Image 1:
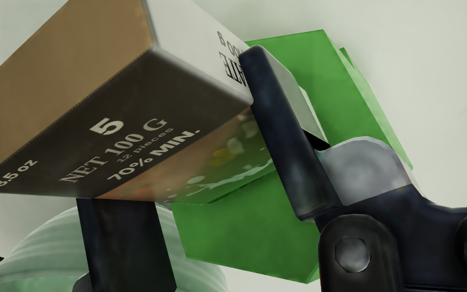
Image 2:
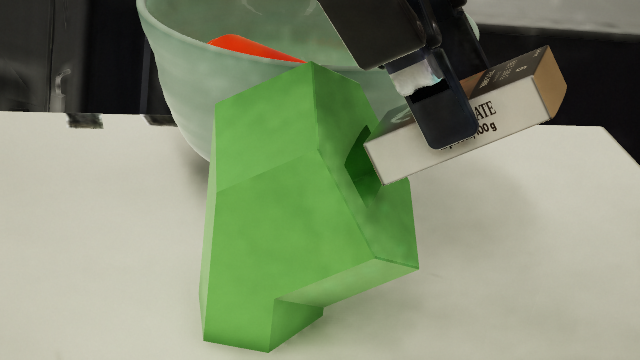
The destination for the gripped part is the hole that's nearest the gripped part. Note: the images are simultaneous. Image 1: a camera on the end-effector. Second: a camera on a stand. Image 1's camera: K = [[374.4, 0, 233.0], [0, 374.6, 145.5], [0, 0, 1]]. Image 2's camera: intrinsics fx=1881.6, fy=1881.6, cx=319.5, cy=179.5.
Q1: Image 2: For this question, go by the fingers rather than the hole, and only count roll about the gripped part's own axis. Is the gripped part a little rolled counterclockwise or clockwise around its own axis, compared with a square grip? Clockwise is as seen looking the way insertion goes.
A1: Clockwise
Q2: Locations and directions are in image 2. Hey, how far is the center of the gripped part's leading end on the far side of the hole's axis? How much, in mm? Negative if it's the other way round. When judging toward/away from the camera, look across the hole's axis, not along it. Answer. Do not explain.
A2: -6.8
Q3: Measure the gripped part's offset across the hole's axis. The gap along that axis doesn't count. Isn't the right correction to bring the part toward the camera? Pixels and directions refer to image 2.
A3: No
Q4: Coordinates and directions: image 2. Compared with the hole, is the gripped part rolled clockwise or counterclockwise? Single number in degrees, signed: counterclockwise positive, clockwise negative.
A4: -3
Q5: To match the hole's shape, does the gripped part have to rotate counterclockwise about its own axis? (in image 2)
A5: Yes
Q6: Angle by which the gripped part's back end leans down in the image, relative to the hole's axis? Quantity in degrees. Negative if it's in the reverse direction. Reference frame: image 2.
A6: 1
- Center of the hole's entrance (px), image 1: (250, 149)
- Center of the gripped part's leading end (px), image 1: (251, 149)
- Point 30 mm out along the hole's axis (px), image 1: (201, 136)
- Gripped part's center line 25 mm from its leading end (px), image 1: (207, 135)
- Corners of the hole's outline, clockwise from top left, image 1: (190, 155), (295, 87), (322, 142), (208, 206)
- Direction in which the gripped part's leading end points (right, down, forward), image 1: [0.52, 0.16, 0.84]
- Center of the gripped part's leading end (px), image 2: (385, 148)
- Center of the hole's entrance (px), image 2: (367, 166)
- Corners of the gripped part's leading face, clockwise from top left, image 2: (387, 110), (407, 153), (383, 189), (361, 143)
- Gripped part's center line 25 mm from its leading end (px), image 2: (440, 126)
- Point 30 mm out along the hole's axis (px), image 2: (431, 138)
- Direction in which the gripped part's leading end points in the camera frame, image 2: [-0.87, 0.35, 0.34]
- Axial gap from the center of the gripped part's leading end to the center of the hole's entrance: 12.3 mm
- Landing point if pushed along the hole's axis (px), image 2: (359, 160)
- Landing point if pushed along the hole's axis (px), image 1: (267, 154)
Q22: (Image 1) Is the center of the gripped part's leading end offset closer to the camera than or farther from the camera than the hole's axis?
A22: Closer
